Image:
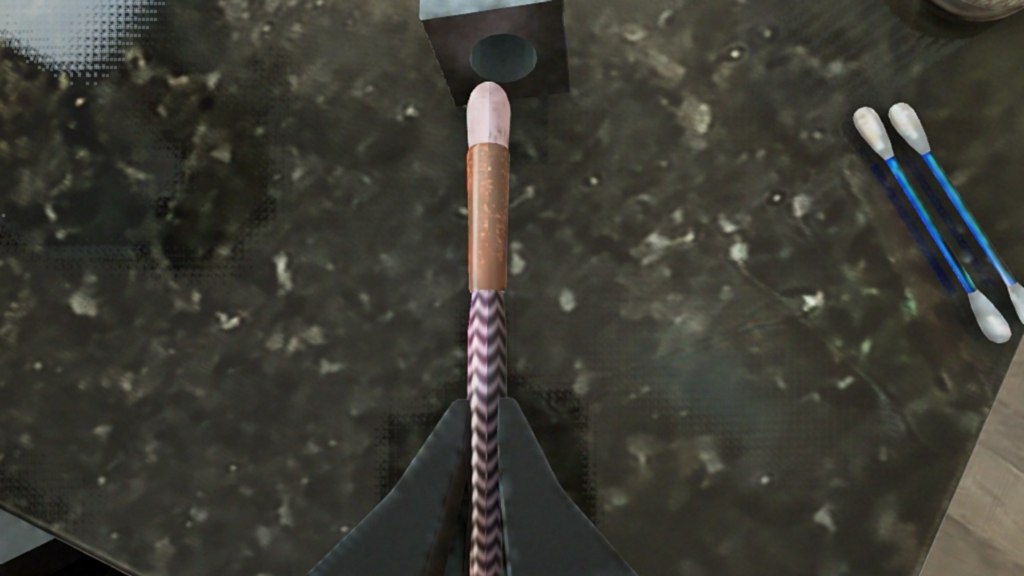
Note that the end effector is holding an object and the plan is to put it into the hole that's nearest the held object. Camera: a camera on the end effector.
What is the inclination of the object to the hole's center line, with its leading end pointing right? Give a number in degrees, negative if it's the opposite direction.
1
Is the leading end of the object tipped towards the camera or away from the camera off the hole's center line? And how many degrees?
10 deg towards
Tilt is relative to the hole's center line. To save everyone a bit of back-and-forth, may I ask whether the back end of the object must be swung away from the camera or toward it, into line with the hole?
Toward
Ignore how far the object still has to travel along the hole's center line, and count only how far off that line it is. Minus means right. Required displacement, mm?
-3.2 mm
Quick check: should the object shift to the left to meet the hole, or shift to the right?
It should shift to the right.
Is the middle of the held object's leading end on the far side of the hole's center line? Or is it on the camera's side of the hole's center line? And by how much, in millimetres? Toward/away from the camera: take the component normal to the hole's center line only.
3.5 mm to the far side
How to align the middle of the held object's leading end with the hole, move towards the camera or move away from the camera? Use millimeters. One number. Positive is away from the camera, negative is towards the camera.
-3.5
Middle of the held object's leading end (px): (488, 84)
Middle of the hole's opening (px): (503, 59)
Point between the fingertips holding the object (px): (485, 422)
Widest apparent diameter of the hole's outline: 67 px
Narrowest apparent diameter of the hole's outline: 48 px
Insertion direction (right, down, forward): [-0.02, -0.94, 0.33]
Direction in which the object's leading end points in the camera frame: [0.00, -0.99, 0.16]
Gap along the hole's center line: 3.6 mm
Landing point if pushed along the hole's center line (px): (488, 70)
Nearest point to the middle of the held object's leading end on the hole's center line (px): (503, 72)
